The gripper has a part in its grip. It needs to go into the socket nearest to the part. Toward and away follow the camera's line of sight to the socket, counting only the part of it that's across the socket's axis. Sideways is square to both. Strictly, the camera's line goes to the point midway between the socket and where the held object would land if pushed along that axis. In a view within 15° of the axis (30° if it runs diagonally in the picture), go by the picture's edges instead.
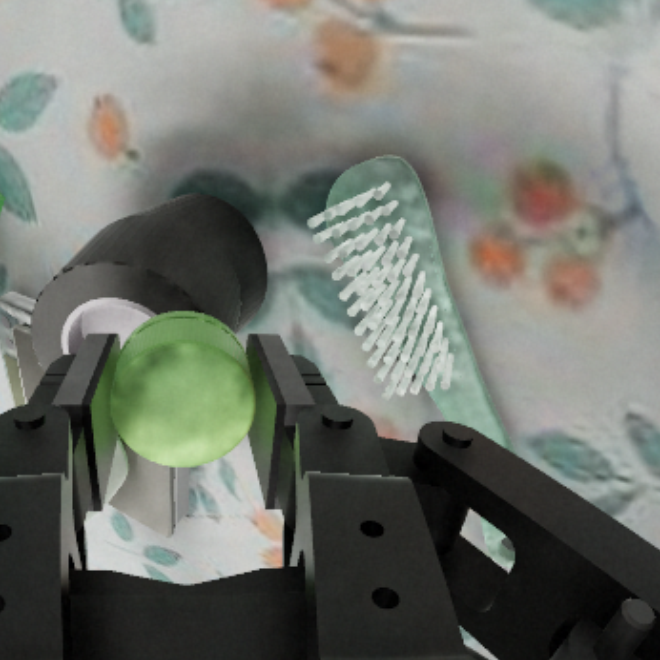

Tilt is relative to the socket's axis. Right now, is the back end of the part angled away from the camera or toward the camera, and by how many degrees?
Toward the camera, 16 degrees
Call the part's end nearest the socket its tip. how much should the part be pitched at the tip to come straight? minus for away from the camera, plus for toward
+16°
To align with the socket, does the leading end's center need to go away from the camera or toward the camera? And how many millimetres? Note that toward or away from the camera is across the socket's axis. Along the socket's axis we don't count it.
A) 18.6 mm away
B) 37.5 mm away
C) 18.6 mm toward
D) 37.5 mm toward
A
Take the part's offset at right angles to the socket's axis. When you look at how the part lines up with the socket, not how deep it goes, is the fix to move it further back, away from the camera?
Yes
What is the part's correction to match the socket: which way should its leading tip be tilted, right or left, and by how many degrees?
Right, 8 degrees
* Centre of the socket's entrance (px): (121, 355)
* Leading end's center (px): (182, 373)
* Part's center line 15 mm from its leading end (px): (183, 405)
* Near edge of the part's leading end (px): (209, 315)
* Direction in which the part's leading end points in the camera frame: [-0.11, -0.48, 0.87]
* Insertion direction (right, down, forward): [0.15, -0.63, 0.76]
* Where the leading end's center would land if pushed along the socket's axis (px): (198, 332)
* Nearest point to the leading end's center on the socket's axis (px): (98, 395)
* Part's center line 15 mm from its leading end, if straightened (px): (165, 416)
